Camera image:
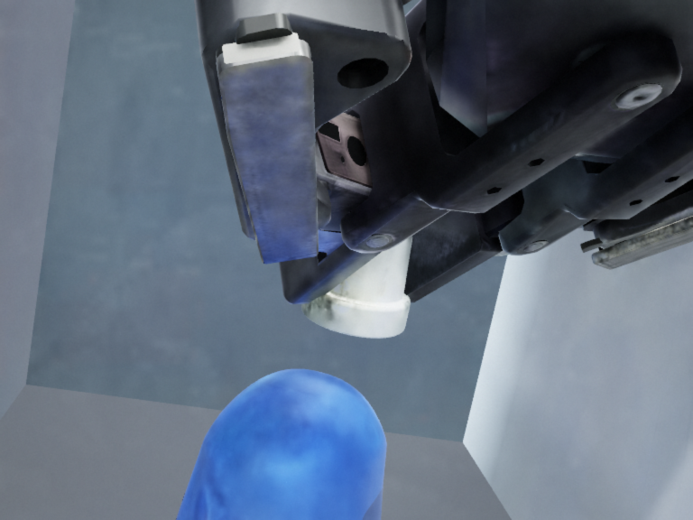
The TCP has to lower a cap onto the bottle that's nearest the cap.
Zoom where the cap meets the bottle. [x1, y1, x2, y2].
[270, 250, 450, 430]
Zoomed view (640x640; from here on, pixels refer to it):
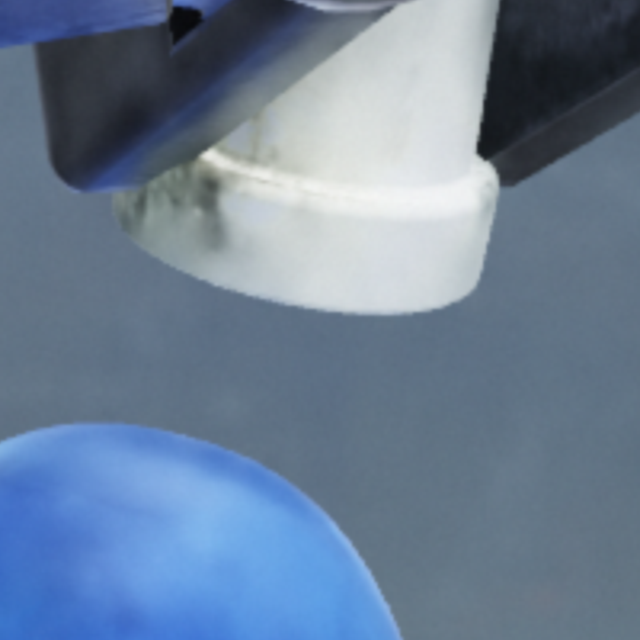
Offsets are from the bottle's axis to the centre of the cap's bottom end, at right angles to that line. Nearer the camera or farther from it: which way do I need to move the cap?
Nearer the camera.
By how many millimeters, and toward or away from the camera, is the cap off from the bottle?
9 mm away from the camera.
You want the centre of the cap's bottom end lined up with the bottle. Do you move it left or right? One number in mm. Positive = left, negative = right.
8
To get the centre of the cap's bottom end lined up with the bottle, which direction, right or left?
left
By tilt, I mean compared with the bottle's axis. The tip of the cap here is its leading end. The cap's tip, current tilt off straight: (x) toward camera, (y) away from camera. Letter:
y
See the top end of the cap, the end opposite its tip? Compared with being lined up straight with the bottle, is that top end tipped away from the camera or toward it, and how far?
Toward the camera, 4.5 degrees.
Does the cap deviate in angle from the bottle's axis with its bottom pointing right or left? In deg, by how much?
left, 0.4 degrees
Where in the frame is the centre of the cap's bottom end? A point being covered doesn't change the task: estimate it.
(295, 241)
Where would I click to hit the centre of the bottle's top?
(139, 453)
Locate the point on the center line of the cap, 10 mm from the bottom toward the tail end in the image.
(323, 102)
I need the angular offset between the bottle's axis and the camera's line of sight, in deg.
70.5 degrees
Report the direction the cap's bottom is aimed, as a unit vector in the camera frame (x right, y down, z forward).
[-0.19, 0.95, 0.26]
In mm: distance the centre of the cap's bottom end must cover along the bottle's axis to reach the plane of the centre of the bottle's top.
14 mm
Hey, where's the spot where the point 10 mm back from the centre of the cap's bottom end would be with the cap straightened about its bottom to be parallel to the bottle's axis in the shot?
(322, 98)
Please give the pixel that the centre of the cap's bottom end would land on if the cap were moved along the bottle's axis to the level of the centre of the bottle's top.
(257, 431)
